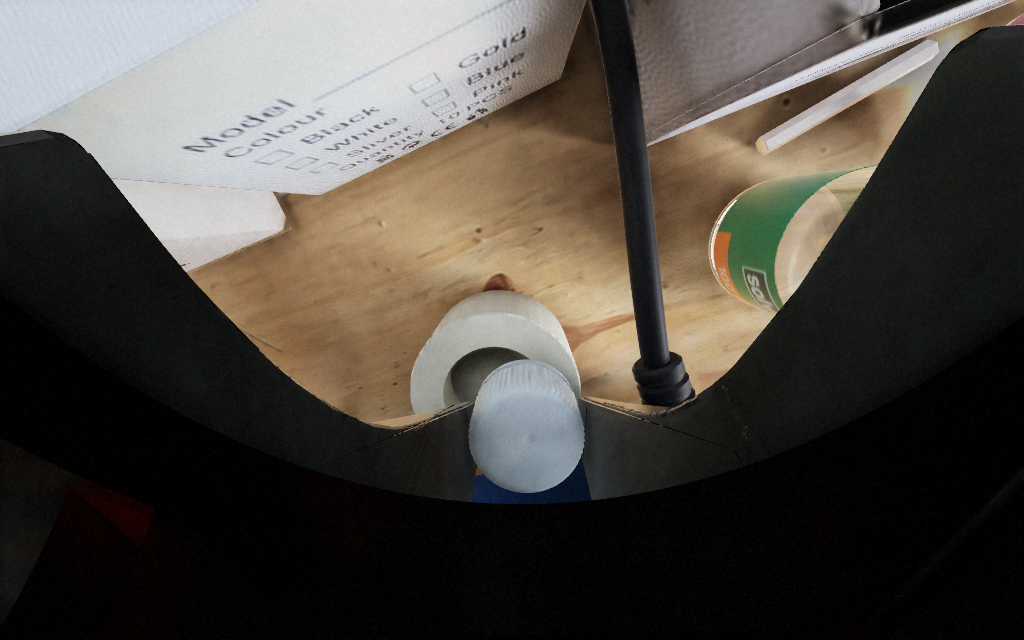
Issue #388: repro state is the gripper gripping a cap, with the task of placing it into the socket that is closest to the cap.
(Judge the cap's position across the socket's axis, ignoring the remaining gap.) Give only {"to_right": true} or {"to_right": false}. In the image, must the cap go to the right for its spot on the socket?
{"to_right": false}

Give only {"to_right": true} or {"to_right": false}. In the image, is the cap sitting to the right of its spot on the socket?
{"to_right": true}

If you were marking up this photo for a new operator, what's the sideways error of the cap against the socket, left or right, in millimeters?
Right, 10 mm

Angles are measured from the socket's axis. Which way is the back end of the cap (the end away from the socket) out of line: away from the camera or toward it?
Toward it

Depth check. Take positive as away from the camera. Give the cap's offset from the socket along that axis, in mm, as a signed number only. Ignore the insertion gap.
+2

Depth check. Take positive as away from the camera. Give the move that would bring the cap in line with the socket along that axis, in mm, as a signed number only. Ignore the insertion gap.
-2
